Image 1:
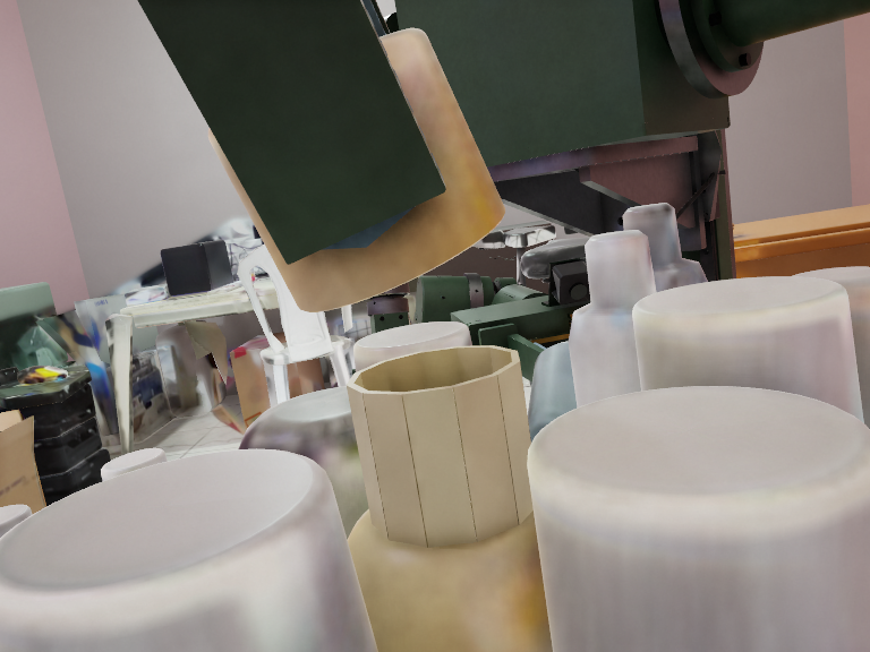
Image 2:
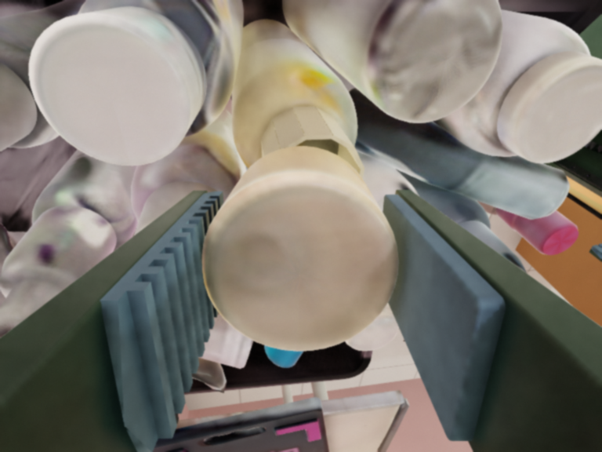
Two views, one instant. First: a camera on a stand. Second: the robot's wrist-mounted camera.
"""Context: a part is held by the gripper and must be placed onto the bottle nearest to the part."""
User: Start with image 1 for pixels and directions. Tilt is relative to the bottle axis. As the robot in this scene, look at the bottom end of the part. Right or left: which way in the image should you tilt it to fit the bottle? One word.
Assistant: left

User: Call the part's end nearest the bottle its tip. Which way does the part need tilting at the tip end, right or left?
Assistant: Left

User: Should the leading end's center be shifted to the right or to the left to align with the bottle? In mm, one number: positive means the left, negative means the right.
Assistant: -2.6

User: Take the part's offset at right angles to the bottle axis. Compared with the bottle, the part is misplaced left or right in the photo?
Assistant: Left

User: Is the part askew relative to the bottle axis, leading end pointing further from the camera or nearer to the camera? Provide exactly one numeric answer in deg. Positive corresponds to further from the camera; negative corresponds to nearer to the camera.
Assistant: 7.6

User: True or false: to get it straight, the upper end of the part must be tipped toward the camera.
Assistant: False

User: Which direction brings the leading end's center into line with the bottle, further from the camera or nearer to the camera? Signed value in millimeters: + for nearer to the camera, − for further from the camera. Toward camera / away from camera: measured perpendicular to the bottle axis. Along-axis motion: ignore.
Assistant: -8.5

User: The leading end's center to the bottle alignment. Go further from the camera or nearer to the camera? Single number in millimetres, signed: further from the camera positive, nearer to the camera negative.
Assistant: 8.5
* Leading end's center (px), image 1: [401, 257]
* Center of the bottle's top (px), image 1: [433, 367]
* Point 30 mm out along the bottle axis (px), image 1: [409, 211]
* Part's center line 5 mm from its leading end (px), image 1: [389, 231]
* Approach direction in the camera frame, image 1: [0.15, 0.97, 0.17]
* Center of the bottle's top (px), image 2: [316, 182]
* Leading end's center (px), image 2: [301, 217]
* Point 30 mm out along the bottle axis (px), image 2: [337, 236]
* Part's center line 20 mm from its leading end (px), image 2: [302, 248]
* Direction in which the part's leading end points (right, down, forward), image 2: [-0.01, -0.36, 0.93]
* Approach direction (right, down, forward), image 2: [-0.16, -0.59, 0.79]
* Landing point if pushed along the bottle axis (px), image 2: [290, 179]
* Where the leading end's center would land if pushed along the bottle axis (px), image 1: [421, 380]
